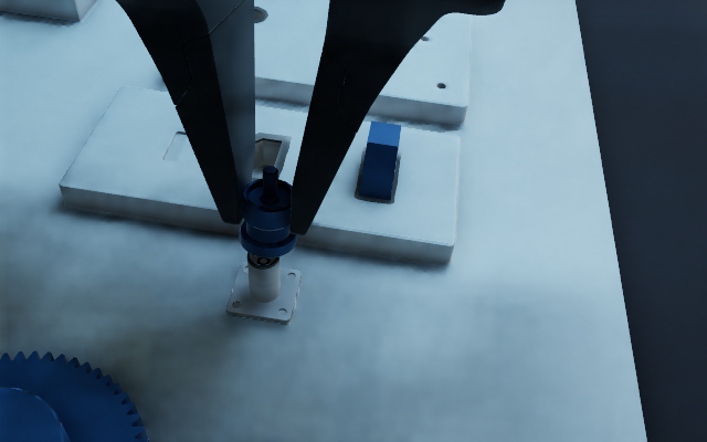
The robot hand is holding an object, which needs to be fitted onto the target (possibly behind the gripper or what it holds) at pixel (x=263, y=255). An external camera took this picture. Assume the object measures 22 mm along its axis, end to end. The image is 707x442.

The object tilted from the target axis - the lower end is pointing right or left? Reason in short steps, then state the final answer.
Lower end at [268, 239]
20 mm back along its center line: [270, 177]
If it were straight, that would be at [266, 184]
The difference has a component of 3.9 px right
At about 4.22 px/mm, that's 3.9 / 4.22 = 0.9 mm
Its top leans asin(0.9 / 20) = 3° that way, so its lower end points left
=> left
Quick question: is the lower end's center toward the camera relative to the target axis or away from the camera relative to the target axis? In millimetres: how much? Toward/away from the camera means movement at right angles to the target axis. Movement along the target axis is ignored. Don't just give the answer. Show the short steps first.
Lower end at [268, 239], target at [263, 255]
Gap along the axis ≈ 1.9 mm
Pushed straight on, it lands at [268, 244]
Its miss has a component of 10.6 px away from the camera
Scale that way ≈ 2.96 px/mm
Offset = 10.6 / 2.96 = 3.6 mm
=> away, 3.6 mm
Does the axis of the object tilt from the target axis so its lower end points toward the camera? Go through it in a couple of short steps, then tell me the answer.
If it were straight, the object would be seen about 41° from end-on
It's seen about 48° from end-on
Its top leans 48 - 41 = 7° away from the camera, so its lower end points toward the camera
=> yes
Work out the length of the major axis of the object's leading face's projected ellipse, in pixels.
57 px
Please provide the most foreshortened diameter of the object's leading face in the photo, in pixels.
38 px
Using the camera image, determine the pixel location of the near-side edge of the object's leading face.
[269, 259]
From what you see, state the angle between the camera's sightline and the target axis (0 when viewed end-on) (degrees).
40°
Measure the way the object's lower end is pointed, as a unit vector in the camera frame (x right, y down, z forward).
[-0.10, 0.76, 0.64]
